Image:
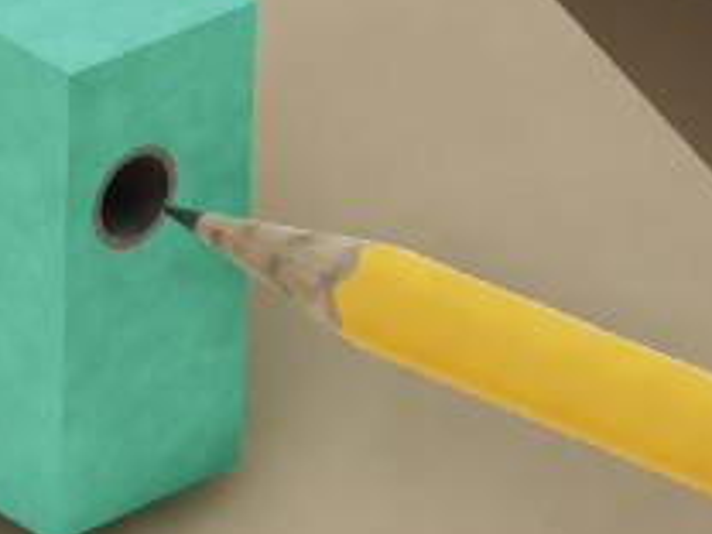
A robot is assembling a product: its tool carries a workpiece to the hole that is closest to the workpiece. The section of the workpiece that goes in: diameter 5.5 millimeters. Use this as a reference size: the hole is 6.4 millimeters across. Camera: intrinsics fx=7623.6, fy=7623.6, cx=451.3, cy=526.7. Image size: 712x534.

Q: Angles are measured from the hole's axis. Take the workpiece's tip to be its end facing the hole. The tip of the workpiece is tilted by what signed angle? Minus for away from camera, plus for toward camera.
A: -2°
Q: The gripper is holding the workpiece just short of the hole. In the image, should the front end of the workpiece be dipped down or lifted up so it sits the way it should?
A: up
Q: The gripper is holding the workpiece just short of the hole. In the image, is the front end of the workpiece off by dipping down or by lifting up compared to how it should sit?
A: down
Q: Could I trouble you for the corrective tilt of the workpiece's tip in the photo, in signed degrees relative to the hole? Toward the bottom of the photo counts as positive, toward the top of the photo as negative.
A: -5°
